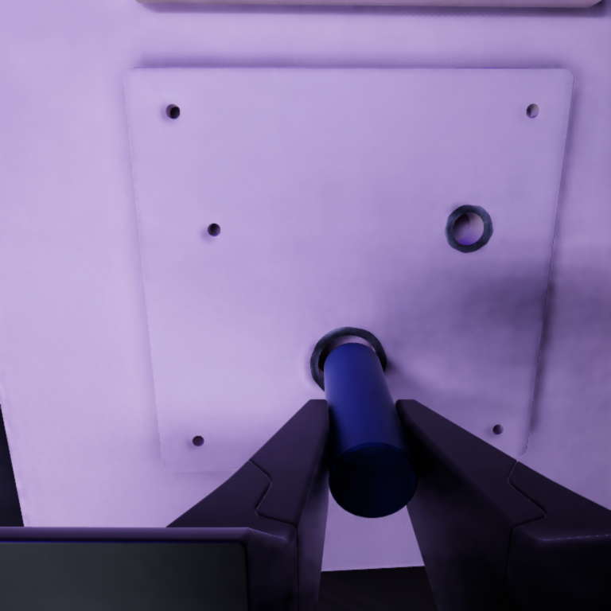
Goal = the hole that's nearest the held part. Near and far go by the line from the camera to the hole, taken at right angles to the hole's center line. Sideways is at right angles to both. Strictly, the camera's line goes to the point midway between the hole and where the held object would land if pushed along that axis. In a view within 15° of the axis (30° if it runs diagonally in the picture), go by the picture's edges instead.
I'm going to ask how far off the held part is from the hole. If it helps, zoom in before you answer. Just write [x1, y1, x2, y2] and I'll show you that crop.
[230, 310, 440, 520]
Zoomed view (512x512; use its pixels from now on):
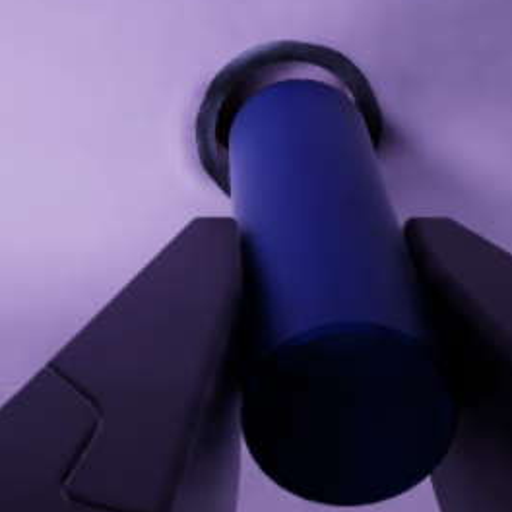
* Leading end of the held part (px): [298, 142]
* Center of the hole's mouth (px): [288, 130]
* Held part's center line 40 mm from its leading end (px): [335, 345]
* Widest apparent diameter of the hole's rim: 146 px
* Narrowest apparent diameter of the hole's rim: 135 px
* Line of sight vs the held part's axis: 24°
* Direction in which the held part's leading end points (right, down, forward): [0.02, -0.28, 0.96]
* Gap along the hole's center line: 3.1 mm
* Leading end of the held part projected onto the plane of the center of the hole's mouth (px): [294, 131]
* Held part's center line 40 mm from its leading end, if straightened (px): [374, 334]
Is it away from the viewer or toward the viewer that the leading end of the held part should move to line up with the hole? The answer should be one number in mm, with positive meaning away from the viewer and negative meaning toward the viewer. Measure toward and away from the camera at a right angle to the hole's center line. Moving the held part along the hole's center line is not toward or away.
-0.4
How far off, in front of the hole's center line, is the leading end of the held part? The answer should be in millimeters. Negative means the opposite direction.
-0.4
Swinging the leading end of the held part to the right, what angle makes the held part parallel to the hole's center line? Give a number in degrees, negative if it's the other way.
-5
